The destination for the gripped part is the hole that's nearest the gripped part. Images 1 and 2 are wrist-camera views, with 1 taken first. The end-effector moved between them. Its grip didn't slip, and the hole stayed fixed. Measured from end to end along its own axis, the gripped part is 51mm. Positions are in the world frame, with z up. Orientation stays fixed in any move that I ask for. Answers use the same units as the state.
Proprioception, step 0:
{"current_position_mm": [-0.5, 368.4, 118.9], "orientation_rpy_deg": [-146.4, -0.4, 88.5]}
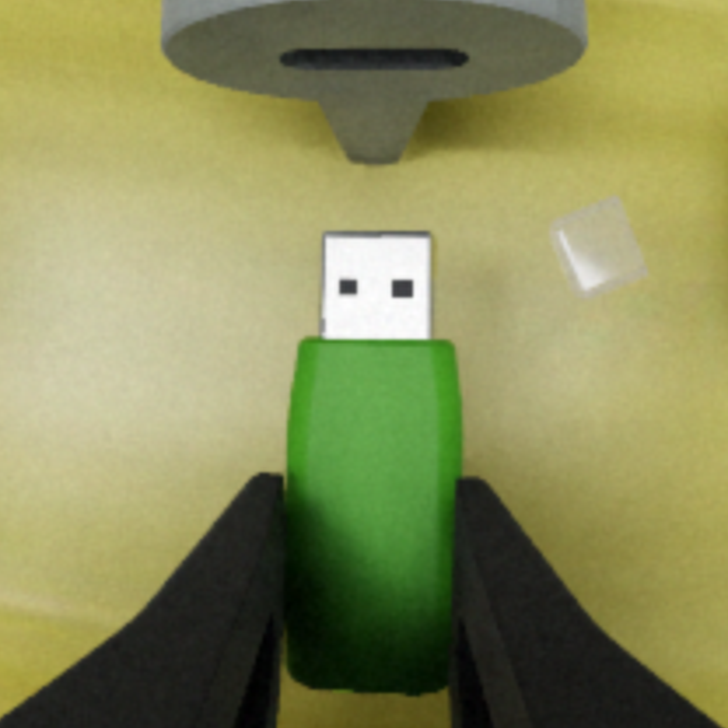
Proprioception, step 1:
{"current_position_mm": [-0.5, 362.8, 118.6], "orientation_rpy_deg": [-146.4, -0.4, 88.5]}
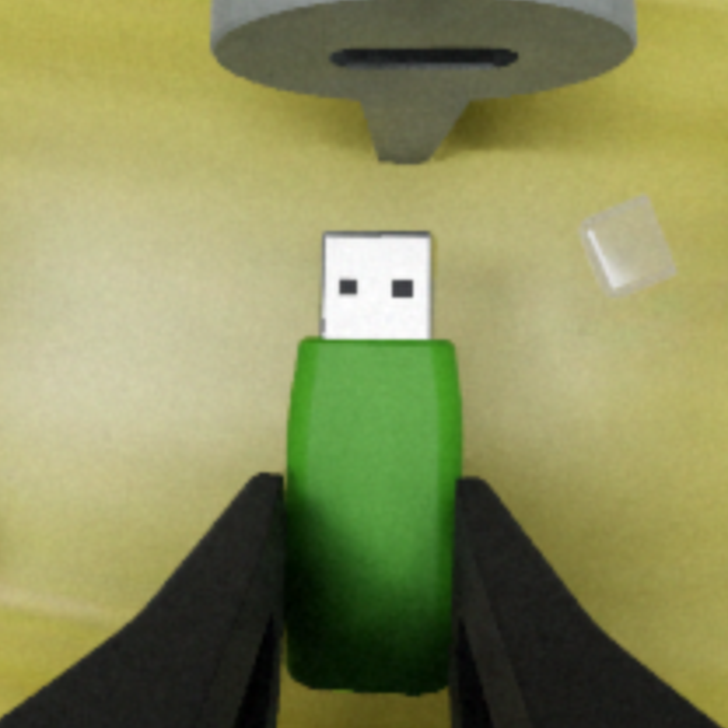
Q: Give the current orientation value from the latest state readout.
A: [-146.4, -0.4, 88.5]
